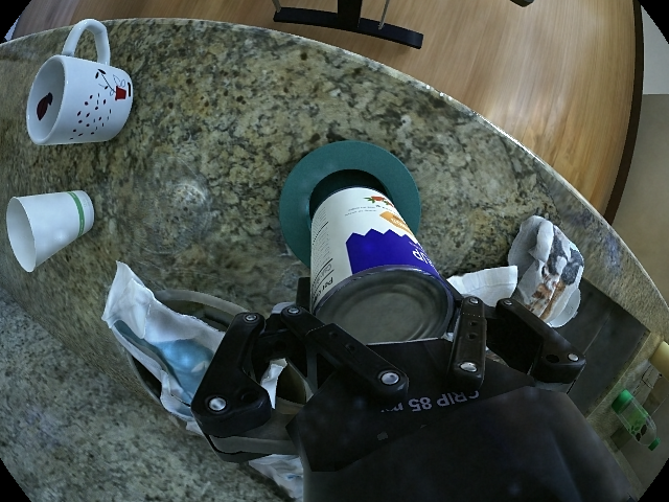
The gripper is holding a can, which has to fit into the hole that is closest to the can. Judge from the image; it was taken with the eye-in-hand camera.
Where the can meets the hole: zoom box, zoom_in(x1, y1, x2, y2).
zoom_in(200, 90, 470, 360)
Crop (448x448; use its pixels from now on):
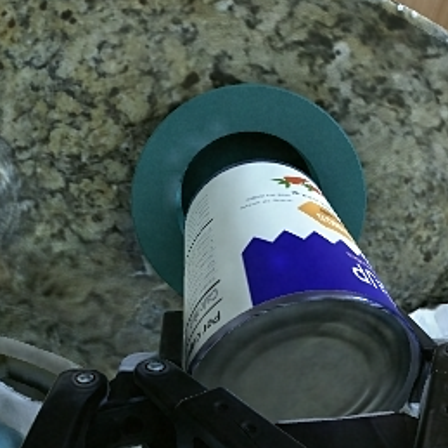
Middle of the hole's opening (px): x=250, y=205
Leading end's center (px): x=257, y=229
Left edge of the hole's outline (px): x=176, y=205
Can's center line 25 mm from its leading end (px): x=265, y=254
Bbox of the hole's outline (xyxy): [176, 131, 322, 275]
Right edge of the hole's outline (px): x=322, y=207
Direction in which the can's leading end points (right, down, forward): [-0.07, -0.52, 0.85]
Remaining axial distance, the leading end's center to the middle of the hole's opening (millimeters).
Can't tell exactly when looking along the axis: about 0 to 20 mm. A side view would settle it.
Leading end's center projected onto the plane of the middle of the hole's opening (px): x=256, y=225
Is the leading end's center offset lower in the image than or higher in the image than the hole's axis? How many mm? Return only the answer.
10.2 mm lower
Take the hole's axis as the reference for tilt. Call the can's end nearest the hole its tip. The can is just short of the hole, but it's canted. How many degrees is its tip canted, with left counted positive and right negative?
+5°
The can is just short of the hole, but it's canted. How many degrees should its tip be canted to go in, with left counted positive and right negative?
-5°
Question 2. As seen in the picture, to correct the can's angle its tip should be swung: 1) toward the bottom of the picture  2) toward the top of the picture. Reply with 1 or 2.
1
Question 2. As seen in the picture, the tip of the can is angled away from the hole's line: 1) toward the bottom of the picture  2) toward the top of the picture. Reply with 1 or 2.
2
